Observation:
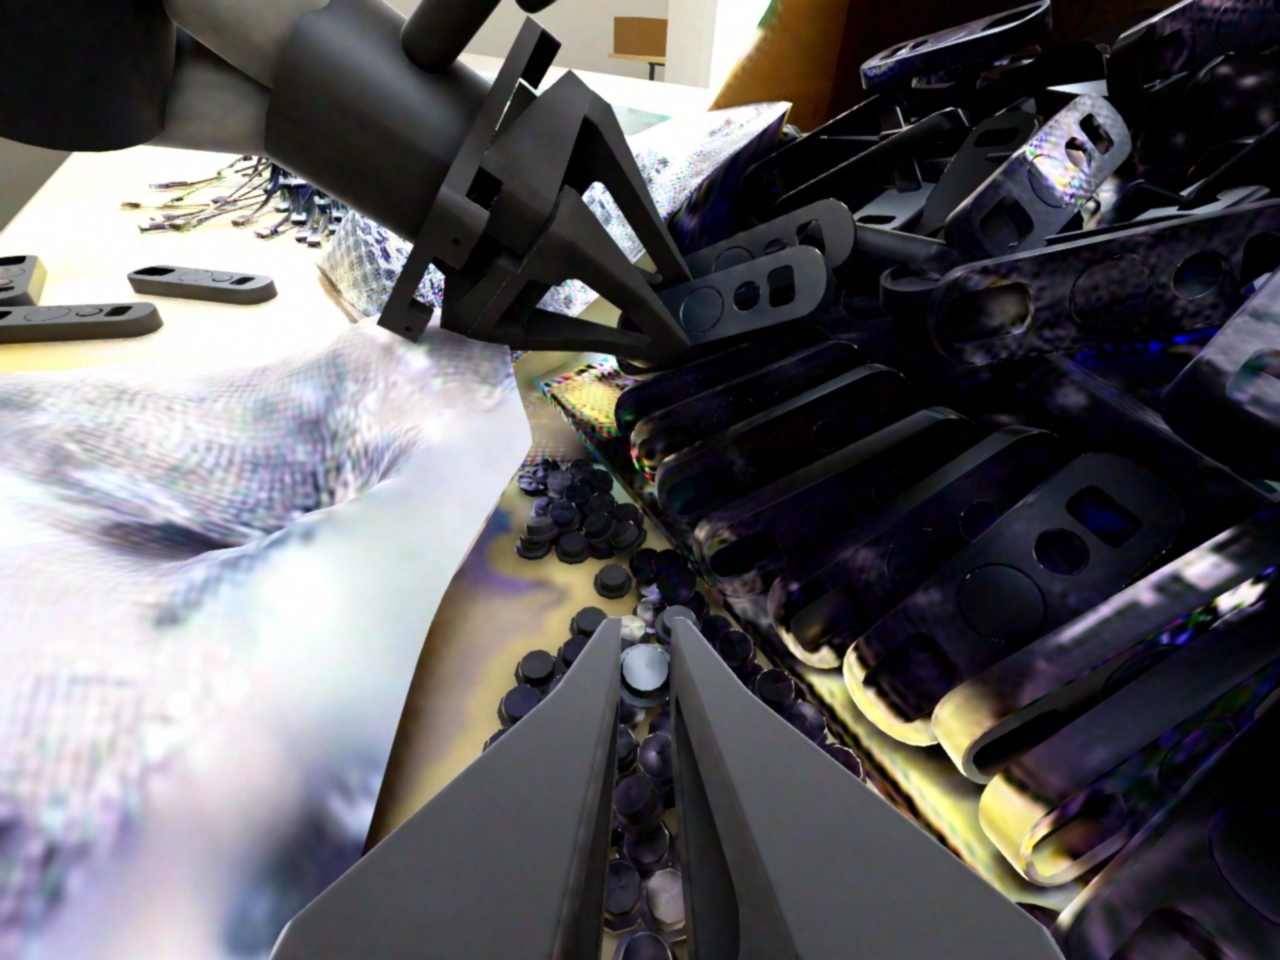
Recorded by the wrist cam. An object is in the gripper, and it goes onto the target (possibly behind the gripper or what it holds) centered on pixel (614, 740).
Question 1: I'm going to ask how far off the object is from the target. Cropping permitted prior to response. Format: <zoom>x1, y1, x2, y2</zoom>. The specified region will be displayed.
<zoom>500, 640, 740, 880</zoom>
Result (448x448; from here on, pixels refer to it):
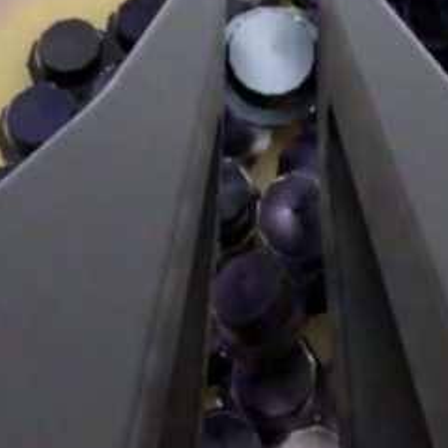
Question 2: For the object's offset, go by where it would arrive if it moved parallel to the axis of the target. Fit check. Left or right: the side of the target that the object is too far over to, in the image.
Right
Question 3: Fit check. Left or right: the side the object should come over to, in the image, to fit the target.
Left
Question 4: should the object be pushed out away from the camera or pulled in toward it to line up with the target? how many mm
pushed out away from the camera, 3.1 mm
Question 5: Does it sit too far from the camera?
No.
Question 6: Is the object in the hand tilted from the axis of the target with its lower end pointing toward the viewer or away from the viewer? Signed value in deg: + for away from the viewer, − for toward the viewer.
13
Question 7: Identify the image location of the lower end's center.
(269, 68)
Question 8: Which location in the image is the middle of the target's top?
(214, 187)
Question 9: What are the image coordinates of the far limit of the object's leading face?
(272, 11)
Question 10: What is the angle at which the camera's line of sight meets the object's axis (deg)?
20
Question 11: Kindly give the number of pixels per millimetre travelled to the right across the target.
7.6
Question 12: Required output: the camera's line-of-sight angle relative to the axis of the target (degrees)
27
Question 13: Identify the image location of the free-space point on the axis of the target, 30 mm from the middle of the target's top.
(219, 55)
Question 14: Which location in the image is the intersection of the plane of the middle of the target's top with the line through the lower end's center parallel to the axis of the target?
(256, 213)
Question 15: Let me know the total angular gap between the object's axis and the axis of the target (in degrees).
13
